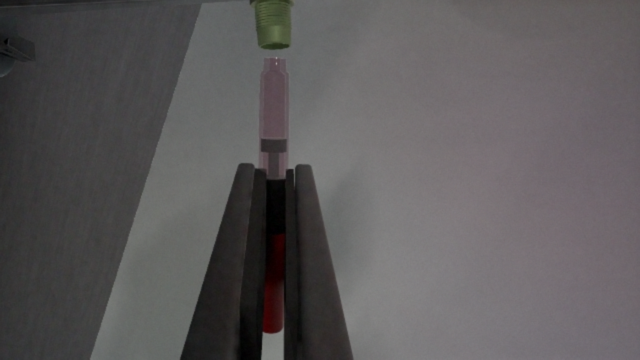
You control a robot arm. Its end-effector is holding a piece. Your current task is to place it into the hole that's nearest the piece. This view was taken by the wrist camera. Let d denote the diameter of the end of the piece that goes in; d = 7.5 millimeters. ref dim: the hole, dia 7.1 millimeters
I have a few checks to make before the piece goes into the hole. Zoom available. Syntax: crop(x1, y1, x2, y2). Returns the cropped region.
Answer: crop(180, 0, 370, 190)
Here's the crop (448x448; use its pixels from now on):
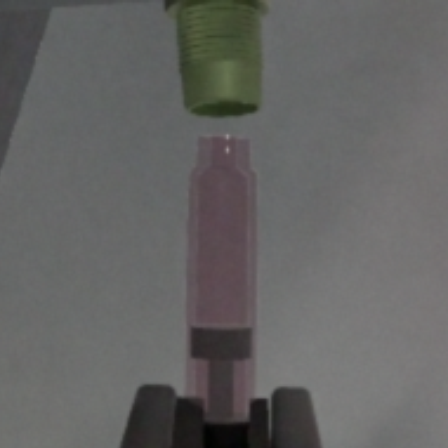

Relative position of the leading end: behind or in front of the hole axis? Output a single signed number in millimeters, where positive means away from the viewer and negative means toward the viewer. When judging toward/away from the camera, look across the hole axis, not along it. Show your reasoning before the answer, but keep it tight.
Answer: Leading end at (224, 136), hole at (223, 109)
Gap along the axis ≈ 3.4 mm
Pushed straight in, it lands at (222, 103)
Its miss has a component of 6.3 px toward the viewer
Scale that way ≈ 2.09 px/mm
Offset = 6.3 / 2.09 = 3.0 mm
So: -3.0

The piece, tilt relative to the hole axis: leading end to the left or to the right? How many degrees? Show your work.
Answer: Leading end at (224, 136)
30 mm back along its center line: (220, 421)
If it were straight, that would be at (241, 424)
The difference has a component of 20.8 px to the left
At about 9.43 px/mm, that's 20.8 / 9.43 = 2.2 mm
Its back end leans asin(2.2 / 30) = 4° that way, so its leading end points to the right
So: Right, 4°

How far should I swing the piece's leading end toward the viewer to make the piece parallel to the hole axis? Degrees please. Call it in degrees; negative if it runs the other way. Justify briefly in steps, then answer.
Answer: If it were straight, the piece would be seen about 79° from end-on
It's seen about 87° from end-on
Its back end leans 87 - 79 = 8° away from the viewer, so its leading end points toward the viewer
So: -8

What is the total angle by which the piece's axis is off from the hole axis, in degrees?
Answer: 9°
